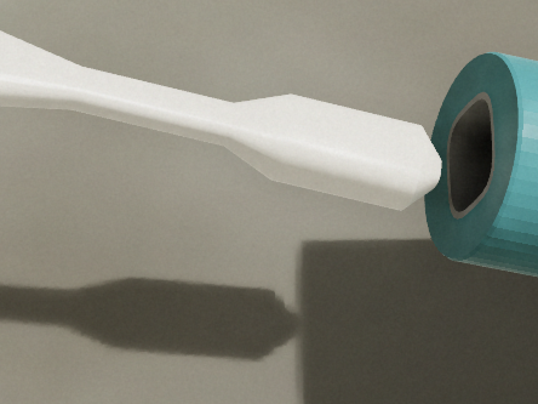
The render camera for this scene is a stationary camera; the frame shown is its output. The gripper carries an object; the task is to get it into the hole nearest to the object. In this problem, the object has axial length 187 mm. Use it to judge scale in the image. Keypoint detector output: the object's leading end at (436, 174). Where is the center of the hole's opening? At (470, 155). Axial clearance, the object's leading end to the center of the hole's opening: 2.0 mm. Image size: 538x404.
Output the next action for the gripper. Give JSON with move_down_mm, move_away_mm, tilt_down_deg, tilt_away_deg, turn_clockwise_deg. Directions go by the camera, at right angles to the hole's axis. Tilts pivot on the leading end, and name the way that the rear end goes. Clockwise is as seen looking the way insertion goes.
{"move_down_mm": -3.6, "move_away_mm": -6.1, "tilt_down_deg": 2, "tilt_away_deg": -9, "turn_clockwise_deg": 0}
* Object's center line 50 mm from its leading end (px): (109, 95)
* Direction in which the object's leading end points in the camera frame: [0.94, 0.23, 0.24]
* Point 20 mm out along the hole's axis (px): (346, 130)
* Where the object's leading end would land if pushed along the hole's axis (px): (448, 176)
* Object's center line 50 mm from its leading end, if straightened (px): (122, 111)
